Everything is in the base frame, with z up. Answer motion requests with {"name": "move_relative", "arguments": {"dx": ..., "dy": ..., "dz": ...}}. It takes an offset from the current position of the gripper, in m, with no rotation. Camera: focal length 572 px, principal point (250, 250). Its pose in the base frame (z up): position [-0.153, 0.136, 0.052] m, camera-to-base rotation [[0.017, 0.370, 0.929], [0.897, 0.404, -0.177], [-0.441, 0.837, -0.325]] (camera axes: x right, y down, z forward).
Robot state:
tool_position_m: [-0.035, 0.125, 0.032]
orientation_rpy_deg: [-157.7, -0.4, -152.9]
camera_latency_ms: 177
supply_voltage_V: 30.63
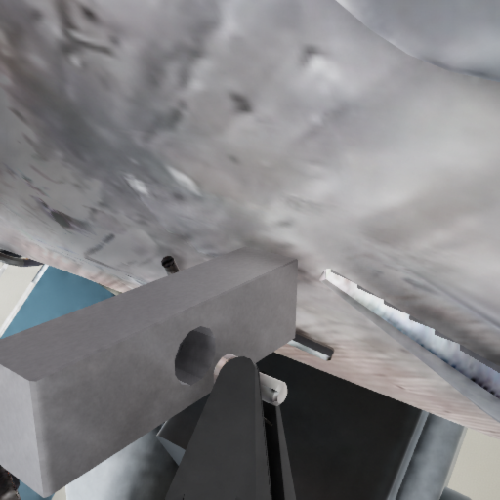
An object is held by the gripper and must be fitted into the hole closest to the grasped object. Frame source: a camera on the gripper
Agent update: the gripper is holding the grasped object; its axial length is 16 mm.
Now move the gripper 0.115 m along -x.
{"name": "move_relative", "arguments": {"dx": -0.115, "dy": 0.000, "dz": 0.000}}

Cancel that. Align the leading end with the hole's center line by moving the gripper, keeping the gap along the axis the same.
{"name": "move_relative", "arguments": {"dx": -0.002, "dy": -0.001, "dz": 0.000}}
